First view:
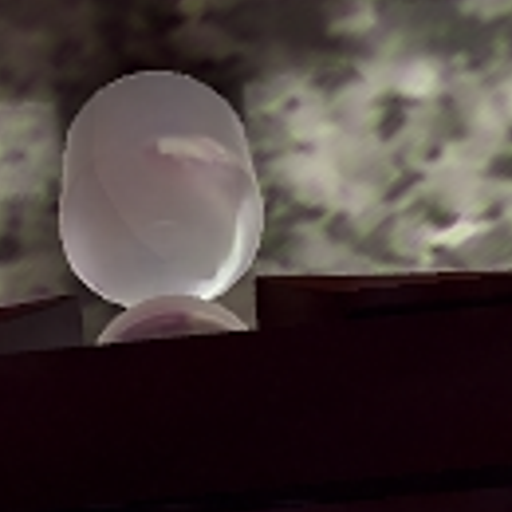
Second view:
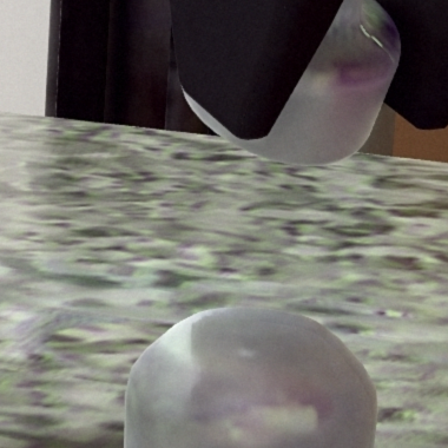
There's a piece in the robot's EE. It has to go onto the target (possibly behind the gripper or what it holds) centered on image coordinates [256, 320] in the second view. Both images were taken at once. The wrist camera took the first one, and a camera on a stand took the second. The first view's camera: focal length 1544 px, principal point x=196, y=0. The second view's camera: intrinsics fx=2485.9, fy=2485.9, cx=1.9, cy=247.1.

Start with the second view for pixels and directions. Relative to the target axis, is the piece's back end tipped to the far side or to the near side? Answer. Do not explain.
Near side
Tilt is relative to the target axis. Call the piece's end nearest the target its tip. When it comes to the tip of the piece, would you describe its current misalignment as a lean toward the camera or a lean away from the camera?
Away
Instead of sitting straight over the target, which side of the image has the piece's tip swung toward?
Left
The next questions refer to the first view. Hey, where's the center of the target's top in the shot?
x=165, y=261
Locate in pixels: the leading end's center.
x=176, y=384
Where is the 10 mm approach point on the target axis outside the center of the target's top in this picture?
x=169, y=307
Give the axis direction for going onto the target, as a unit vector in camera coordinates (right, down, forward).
[-0.07, -0.46, 0.89]
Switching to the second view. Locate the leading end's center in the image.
x=272, y=105
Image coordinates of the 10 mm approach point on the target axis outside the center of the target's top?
x=262, y=237
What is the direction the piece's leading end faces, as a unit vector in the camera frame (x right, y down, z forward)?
[-0.26, 0.74, 0.62]
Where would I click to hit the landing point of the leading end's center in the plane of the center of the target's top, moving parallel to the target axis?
x=257, y=320
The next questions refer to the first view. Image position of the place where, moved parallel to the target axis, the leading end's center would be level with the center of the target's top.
x=165, y=260
